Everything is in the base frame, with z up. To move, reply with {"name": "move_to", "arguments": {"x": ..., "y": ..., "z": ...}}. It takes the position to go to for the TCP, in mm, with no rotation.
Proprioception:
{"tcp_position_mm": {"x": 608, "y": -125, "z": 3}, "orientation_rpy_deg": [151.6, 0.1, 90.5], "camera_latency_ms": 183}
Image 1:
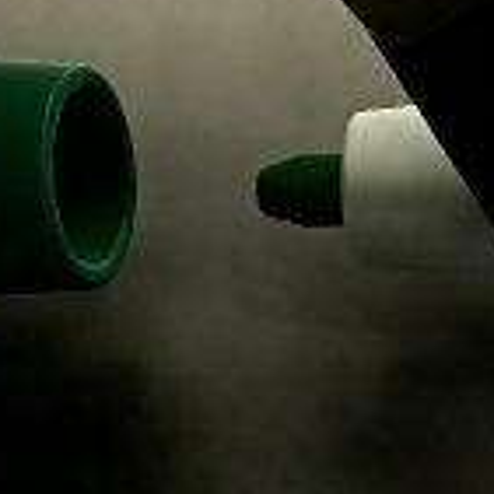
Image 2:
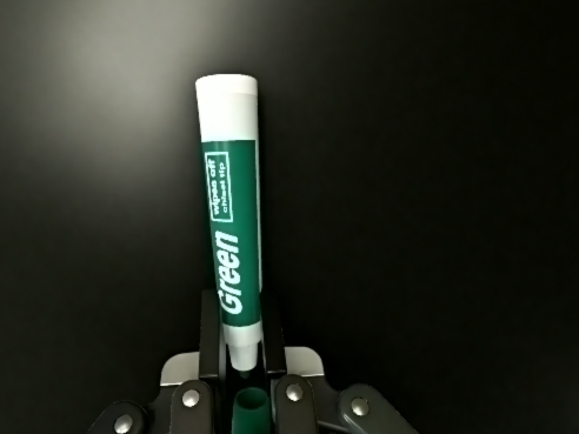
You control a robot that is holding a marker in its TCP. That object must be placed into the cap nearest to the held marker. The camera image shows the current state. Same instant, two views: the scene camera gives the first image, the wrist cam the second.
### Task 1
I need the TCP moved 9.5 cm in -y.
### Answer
{"name": "move_to", "arguments": {"x": 608, "y": -220, "z": 3}}
